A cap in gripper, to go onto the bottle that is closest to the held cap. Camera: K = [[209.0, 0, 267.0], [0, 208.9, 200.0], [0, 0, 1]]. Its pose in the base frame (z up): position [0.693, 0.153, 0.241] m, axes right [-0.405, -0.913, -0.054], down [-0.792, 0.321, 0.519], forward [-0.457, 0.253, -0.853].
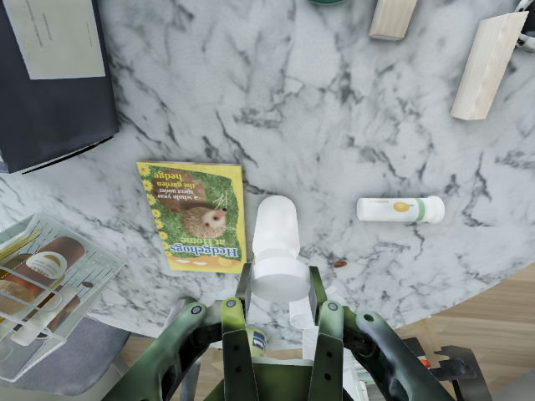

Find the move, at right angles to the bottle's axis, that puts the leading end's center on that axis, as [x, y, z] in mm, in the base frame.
[-21.3, 14.0, 0.0]

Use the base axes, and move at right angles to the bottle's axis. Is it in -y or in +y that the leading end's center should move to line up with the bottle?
+y

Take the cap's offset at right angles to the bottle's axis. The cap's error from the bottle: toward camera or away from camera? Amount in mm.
Toward camera, 25 mm.

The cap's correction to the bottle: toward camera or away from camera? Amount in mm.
Away from camera, 25 mm.

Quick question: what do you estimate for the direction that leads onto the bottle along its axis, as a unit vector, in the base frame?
[0.00, 0.00, -1.00]

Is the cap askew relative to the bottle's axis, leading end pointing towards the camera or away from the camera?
Towards

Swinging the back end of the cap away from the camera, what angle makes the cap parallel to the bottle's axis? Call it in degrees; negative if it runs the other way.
-10

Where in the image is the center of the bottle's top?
[275, 262]

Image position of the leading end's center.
[280, 273]

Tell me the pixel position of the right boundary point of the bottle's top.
[296, 263]

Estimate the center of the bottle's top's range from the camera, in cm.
21.8 cm

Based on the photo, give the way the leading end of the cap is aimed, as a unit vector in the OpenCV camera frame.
[0.05, -0.66, 0.75]

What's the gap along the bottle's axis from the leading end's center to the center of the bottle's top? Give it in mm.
34 mm

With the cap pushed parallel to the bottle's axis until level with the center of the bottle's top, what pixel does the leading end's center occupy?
[280, 244]
